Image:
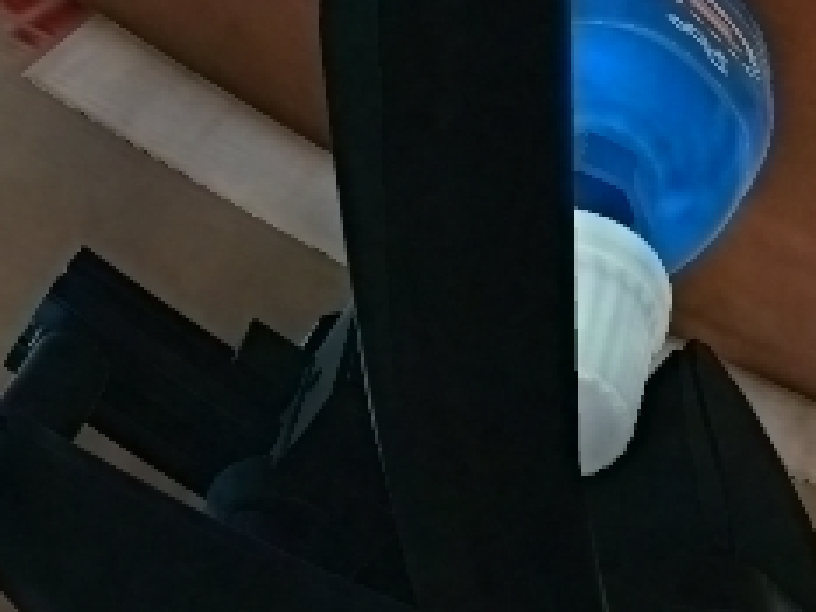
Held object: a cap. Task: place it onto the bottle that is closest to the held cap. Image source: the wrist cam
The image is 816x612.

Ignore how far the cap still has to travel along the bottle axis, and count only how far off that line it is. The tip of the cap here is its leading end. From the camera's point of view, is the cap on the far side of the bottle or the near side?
The near side
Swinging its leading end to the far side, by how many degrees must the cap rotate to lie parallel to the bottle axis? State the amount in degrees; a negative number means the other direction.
15
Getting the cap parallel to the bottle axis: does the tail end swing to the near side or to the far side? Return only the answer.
Near side
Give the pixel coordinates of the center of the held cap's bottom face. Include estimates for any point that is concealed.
(566, 285)
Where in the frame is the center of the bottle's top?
(578, 228)
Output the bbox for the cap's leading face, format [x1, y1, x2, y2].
[463, 203, 671, 358]
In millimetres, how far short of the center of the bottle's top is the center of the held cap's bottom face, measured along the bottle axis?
21.8 mm
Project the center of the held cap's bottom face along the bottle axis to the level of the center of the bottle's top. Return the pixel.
(583, 216)
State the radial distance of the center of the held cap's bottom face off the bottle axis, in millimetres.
1.9 mm
